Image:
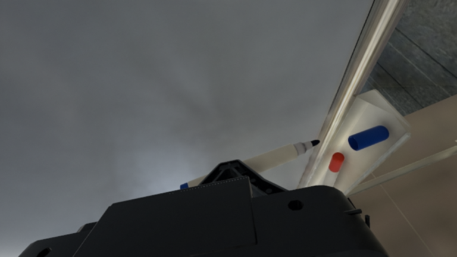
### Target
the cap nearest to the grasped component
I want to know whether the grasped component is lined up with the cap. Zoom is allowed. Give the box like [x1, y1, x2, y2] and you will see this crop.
[260, 80, 380, 200]
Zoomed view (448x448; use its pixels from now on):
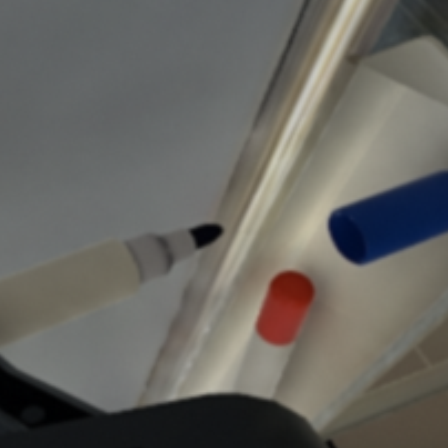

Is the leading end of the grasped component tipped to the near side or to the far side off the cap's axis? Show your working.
If it were straight, the grasped component would be seen about 67° from end-on
It's seen about 61° from end-on
Its tail end leans 67 - 61 = 6° to the near side, so its leading end points to the far side
So: Far side

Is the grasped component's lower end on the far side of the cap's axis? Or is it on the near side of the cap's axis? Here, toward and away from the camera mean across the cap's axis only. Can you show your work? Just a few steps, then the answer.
Leading end at (221, 228), cap at (347, 237)
Gap along the axis ≈ 18.8 mm
Pushed straight in, it lands at (314, 191)
Its miss has a component of 7.0 px to the far side
Scale that way ≈ 2.98 px/mm
Offset = 7.0 / 2.98 = 2.3 mm
So: Far side

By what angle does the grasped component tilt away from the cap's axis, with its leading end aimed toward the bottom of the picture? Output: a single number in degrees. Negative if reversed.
1
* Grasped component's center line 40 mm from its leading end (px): (22, 304)
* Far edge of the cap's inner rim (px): (334, 242)
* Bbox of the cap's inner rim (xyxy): [329, 214, 365, 261]
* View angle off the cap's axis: 61°
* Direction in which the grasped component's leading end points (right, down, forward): [0.93, -0.32, 0.17]
